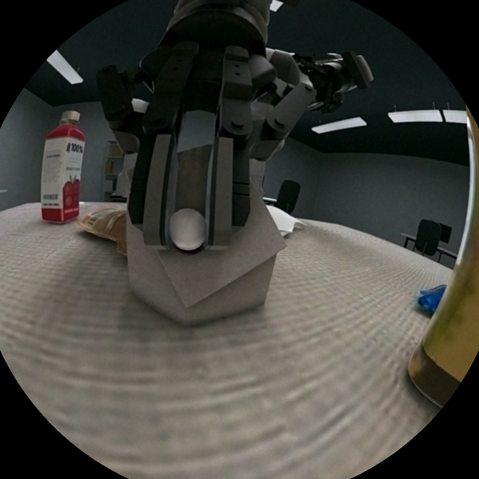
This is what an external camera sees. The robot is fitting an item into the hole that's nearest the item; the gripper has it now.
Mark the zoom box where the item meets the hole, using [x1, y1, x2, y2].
[150, 190, 250, 290]
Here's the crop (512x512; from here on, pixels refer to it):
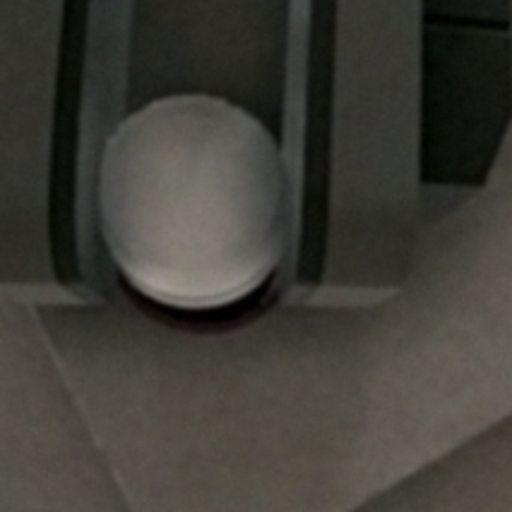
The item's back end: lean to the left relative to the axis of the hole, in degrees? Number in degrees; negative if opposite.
7
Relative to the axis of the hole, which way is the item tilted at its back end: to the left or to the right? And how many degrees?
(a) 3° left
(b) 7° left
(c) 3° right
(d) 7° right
b
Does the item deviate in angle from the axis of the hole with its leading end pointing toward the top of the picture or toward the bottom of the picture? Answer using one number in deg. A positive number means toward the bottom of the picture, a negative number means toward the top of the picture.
-1
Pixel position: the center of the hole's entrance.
(203, 238)
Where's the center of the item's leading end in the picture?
(195, 216)
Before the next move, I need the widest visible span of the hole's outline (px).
174
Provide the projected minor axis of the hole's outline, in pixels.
166
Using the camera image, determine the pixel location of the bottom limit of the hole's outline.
(199, 325)
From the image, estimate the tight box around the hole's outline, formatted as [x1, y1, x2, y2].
[116, 155, 289, 323]
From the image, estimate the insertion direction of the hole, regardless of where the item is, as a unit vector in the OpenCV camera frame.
[-0.36, 0.20, 0.91]
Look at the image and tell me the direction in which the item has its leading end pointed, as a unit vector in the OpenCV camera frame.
[-0.24, 0.19, 0.95]
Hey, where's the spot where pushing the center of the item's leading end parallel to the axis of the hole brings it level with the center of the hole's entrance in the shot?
(184, 243)
